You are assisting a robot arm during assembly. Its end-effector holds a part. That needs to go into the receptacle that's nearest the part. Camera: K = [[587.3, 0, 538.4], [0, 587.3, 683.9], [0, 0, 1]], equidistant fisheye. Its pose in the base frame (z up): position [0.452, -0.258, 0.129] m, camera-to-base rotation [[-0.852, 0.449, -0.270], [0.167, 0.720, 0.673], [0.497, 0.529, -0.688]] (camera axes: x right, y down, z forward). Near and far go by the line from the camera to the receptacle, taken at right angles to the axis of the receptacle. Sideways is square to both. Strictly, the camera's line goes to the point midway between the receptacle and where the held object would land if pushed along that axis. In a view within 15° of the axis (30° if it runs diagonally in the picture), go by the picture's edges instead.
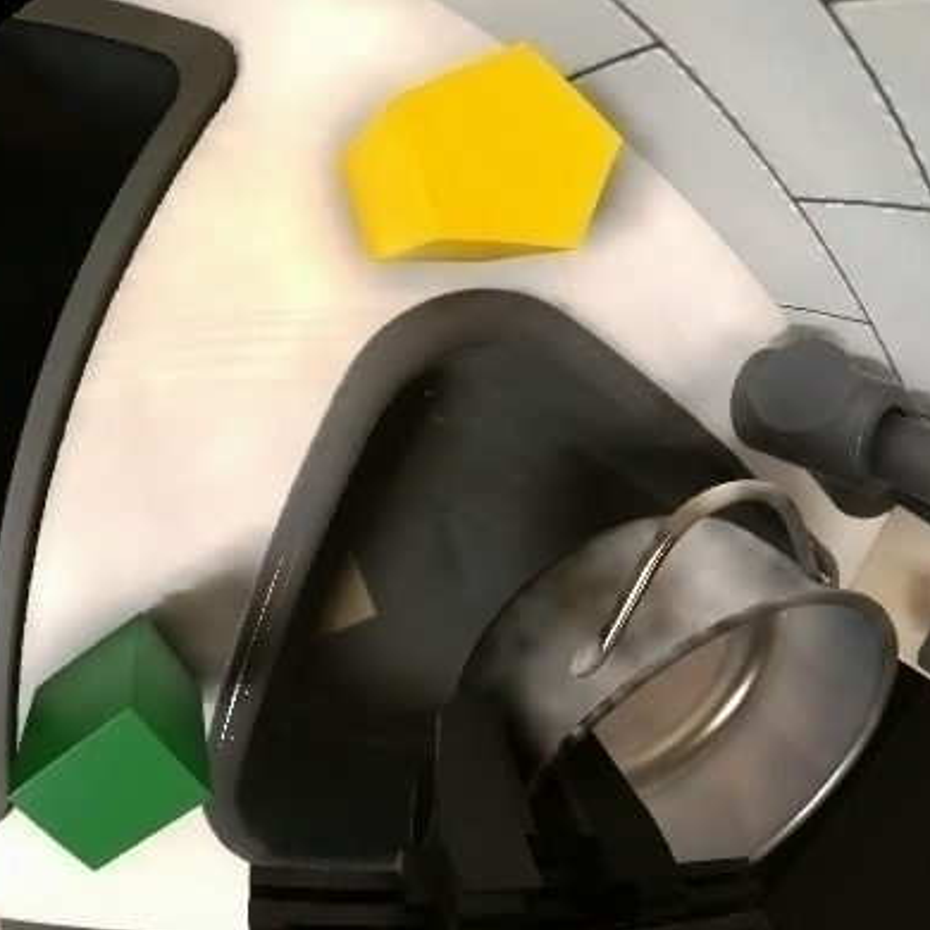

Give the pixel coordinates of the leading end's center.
(621, 672)

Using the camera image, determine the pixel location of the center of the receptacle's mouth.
(609, 694)

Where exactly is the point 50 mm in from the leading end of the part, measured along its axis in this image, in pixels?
(715, 794)

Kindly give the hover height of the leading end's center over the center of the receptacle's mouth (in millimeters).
13 mm

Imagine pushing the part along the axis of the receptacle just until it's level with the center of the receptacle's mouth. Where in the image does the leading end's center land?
(597, 651)

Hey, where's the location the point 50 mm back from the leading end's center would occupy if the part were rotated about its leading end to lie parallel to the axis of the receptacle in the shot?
(736, 775)

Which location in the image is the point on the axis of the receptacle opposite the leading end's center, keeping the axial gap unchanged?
(632, 715)

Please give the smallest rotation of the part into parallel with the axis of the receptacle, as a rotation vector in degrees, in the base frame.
[3, -8, 0]

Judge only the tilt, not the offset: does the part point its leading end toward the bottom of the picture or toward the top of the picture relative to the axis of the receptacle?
up

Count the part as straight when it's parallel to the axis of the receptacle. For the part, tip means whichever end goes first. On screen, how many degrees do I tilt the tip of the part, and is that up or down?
8°, down

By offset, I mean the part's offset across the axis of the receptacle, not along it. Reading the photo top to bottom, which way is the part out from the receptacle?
Toward the top

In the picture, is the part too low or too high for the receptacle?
It's too high in the picture.

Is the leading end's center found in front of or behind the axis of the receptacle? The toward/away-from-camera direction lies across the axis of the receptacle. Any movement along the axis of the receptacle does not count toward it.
in front

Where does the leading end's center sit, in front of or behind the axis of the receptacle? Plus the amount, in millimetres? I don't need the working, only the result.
in front, 19 mm

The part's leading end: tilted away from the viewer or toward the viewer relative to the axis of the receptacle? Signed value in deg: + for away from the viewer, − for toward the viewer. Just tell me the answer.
1

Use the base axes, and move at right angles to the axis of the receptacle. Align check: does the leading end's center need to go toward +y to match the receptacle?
yes
